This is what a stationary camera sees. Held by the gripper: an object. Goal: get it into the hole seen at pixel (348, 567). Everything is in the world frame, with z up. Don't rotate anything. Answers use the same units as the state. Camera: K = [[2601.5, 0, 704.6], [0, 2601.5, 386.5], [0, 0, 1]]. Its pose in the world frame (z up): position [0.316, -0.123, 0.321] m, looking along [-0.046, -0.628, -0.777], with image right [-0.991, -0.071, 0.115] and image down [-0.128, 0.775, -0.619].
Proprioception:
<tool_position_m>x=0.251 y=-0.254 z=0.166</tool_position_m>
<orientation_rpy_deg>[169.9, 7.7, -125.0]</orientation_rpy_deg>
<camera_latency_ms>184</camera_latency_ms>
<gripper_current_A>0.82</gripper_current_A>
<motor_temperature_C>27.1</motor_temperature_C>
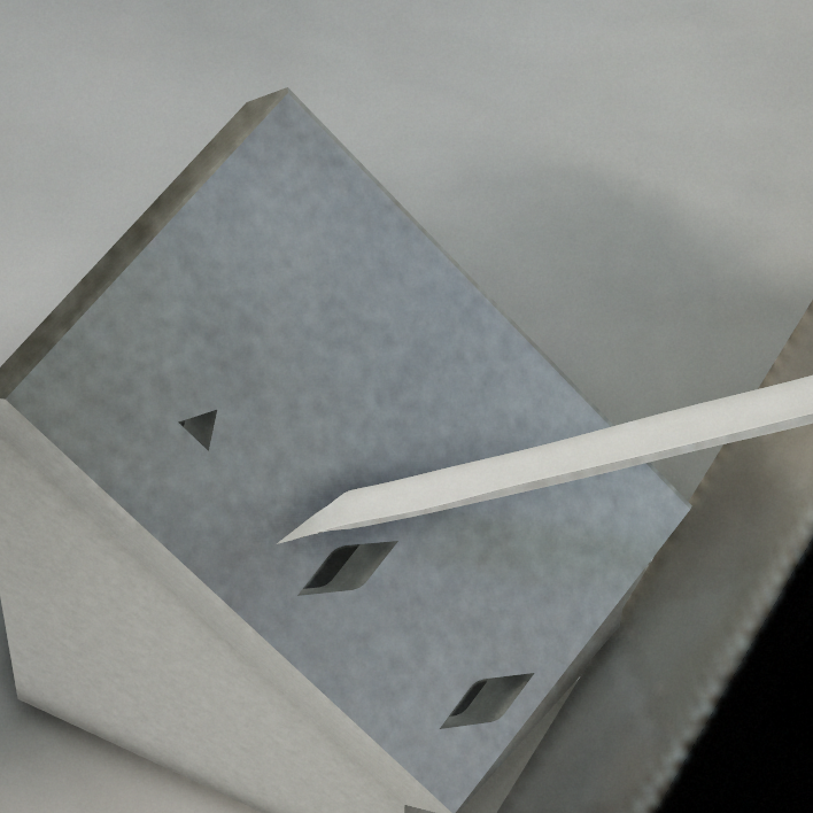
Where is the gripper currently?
x=0.251 y=-0.254 z=0.166
